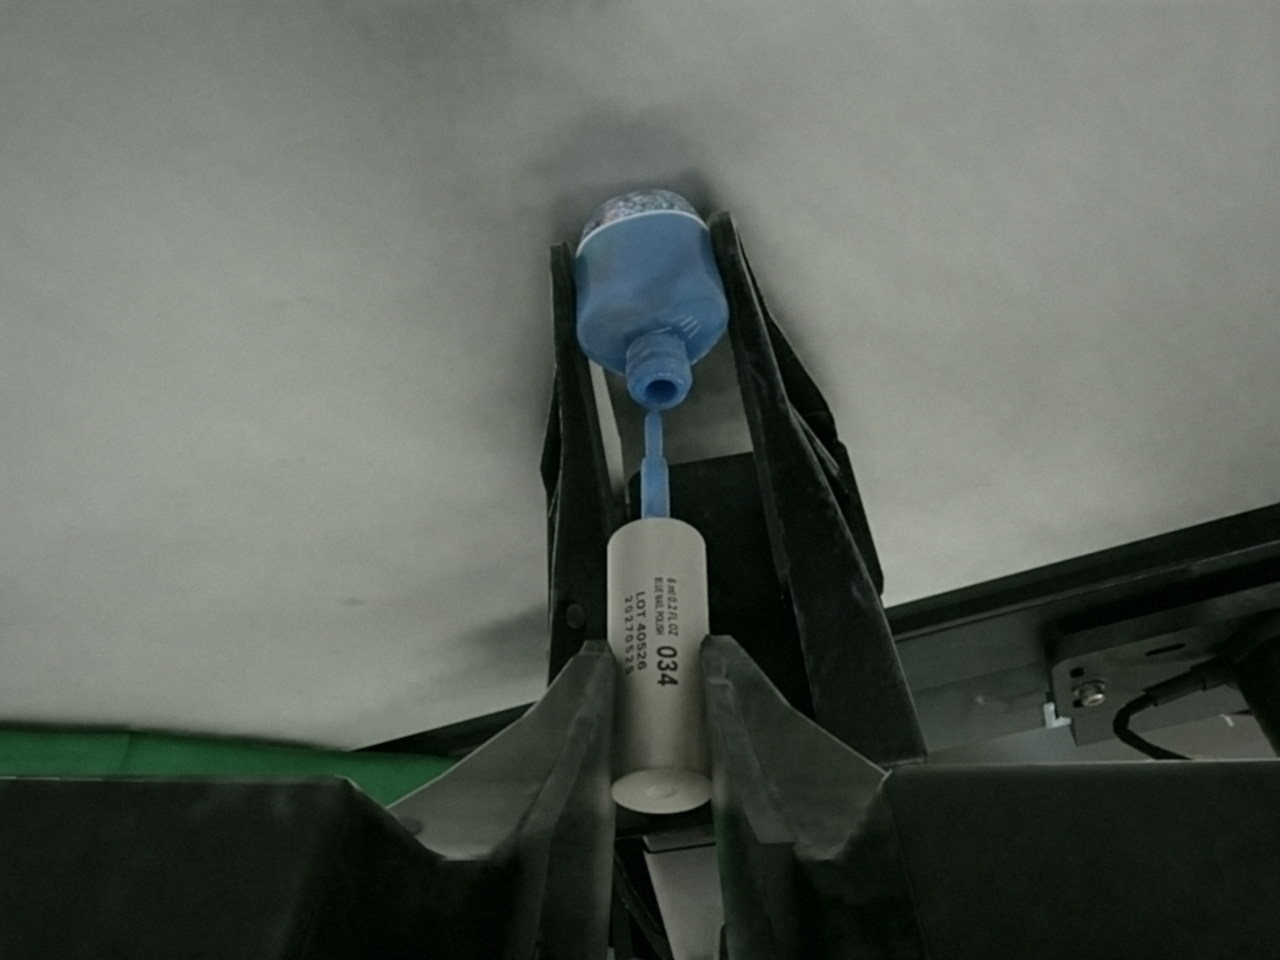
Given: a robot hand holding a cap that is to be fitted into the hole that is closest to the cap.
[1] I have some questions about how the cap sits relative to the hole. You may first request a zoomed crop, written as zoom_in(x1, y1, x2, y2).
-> zoom_in(550, 360, 750, 560)
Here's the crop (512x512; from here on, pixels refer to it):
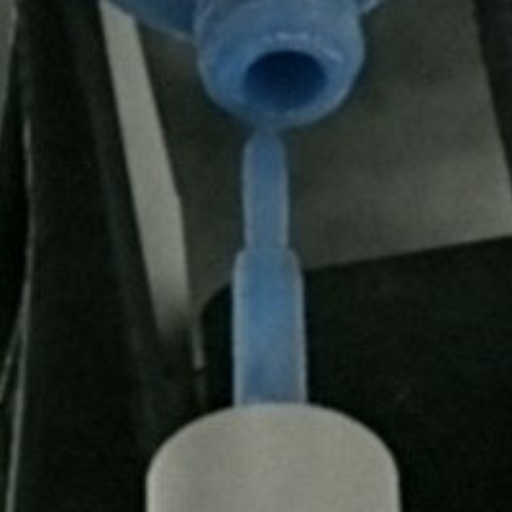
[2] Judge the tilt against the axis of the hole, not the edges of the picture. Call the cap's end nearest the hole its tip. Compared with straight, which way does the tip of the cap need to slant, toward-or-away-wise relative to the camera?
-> Toward the camera
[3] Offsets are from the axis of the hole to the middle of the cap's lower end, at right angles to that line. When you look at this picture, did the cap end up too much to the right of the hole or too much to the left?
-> left
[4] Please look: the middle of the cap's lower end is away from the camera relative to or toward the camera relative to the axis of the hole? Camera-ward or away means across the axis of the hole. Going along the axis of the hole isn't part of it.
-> away
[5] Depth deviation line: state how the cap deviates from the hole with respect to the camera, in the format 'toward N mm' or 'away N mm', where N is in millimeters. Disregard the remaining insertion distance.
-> away 4.1 mm
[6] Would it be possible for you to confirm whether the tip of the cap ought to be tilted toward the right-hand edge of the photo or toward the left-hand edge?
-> It ought to be tilted toward the left-hand edge.
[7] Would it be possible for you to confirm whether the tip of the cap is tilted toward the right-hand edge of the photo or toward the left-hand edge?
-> It is tilted toward the right-hand edge.
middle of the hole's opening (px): [284, 80]
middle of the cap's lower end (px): [264, 135]
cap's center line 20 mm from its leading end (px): [268, 326]
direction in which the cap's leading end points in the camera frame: [-0.01, -0.73, 0.68]
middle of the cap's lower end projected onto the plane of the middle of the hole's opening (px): [262, 121]
